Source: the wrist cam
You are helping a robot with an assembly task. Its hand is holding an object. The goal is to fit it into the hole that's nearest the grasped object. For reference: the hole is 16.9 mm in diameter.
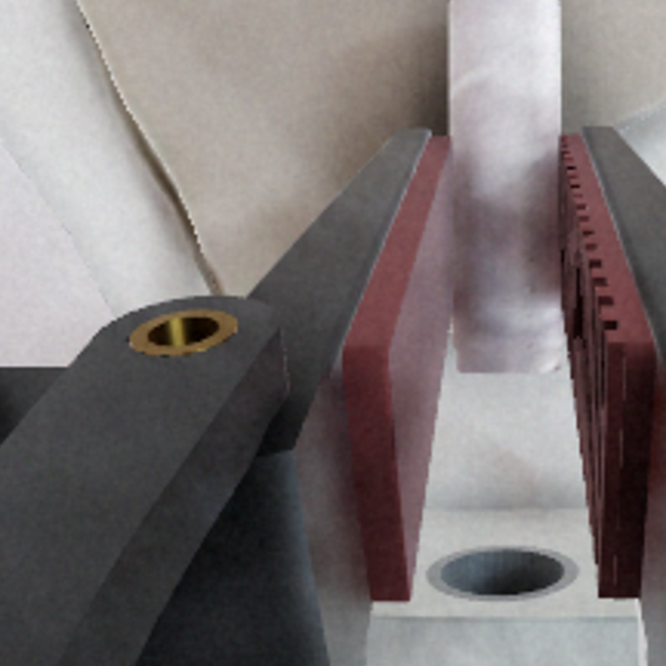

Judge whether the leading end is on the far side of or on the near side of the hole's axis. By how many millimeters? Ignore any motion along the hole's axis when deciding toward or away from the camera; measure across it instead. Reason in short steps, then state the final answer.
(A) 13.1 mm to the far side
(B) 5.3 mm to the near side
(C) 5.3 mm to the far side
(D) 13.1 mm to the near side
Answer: Leading end at (508, 370), hole at (502, 571)
Gap along the axis ≈ 26.7 mm
Pushed straight in, it lands at (514, 557)
Its miss has a component of 13.8 px to the far side
Scale that way ≈ 2.6 px/mm
Offset = 13.8 / 2.6 = 5.3 mm
Final answer: C

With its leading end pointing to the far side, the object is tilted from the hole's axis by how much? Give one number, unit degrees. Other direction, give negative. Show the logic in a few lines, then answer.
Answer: Leading end at (508, 370)
50 mm back along its center line: (504, 8)
If it were straight, that would be at (499, 0)
The difference has a component of 7.2 px to the far side
At about 1.68 px/mm, that's 7.2 / 1.68 = 4.3 mm
Its tail end leans asin(4.3 / 50) = 5° that way, so its leading end points to the near side
Final answer: -5

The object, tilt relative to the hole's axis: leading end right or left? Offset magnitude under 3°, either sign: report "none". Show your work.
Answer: Leading end at (508, 370)
50 mm back along its center line: (504, 8)
If it were straight, that would be at (499, 0)
The difference has a component of 4.8 px right
At about 7.34 px/mm, that's 4.8 / 7.34 = 0.7 mm
Its tail end leans asin(0.7 / 50) = 1° that way, so its leading end points left
Final answer: none
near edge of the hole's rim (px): (502, 595)
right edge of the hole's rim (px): (564, 569)
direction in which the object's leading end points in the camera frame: [0.01, 1.00, 0.03]
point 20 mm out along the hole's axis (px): (497, 428)
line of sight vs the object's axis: 86°
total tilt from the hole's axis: 5°
